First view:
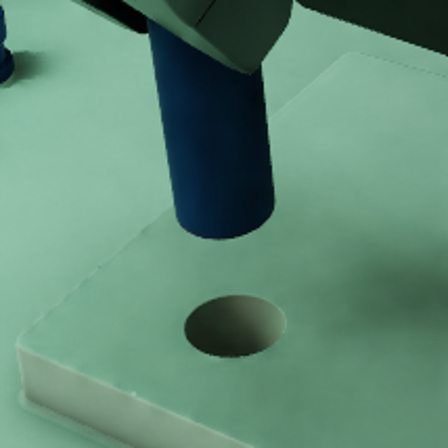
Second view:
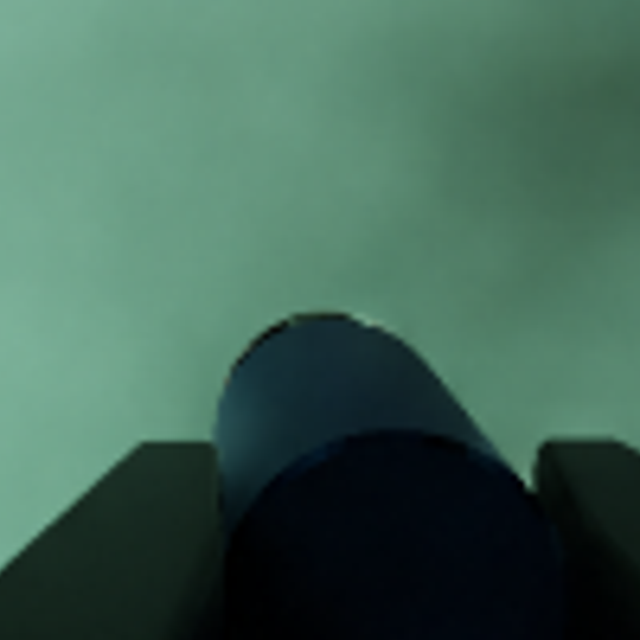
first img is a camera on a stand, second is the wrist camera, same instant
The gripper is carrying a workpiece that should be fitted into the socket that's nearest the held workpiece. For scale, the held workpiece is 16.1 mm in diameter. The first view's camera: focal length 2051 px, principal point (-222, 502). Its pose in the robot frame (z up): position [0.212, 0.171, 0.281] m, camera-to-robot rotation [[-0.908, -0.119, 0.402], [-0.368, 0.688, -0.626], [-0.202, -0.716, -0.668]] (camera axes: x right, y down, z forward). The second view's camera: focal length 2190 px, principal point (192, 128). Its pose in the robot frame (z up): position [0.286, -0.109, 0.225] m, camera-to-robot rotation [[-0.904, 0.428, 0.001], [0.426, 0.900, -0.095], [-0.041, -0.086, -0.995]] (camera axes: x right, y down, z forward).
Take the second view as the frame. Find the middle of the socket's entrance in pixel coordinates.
(328, 418)
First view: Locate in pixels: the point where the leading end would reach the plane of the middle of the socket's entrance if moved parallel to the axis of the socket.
(233, 325)
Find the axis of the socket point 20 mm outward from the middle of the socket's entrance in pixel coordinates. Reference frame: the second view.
(334, 432)
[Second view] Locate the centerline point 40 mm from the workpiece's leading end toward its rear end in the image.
(380, 566)
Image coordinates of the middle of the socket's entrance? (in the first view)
(234, 325)
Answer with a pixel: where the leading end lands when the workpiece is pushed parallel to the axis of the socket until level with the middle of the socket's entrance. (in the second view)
(325, 420)
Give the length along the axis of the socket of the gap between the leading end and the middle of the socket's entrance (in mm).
25 mm
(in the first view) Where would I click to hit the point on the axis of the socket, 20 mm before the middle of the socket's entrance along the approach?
(228, 231)
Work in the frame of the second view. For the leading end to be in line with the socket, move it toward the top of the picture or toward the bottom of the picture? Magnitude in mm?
0 mm
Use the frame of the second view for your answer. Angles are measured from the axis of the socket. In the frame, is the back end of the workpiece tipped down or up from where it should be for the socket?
down
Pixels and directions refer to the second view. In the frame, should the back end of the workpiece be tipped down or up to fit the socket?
up
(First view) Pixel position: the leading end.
(225, 208)
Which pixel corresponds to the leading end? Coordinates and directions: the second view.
(333, 437)
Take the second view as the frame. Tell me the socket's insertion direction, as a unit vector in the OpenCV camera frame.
[0.04, 0.09, 1.00]
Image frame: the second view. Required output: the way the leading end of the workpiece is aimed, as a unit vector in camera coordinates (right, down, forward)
[0.01, -0.02, 1.00]
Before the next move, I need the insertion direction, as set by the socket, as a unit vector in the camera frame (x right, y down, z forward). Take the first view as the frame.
[0.20, 0.72, 0.67]
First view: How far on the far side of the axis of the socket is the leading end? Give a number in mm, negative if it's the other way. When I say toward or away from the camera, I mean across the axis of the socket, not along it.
0
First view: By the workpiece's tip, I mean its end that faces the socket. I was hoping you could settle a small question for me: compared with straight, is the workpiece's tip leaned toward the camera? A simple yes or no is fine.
No
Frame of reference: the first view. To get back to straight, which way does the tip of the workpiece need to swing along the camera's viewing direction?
Toward the camera
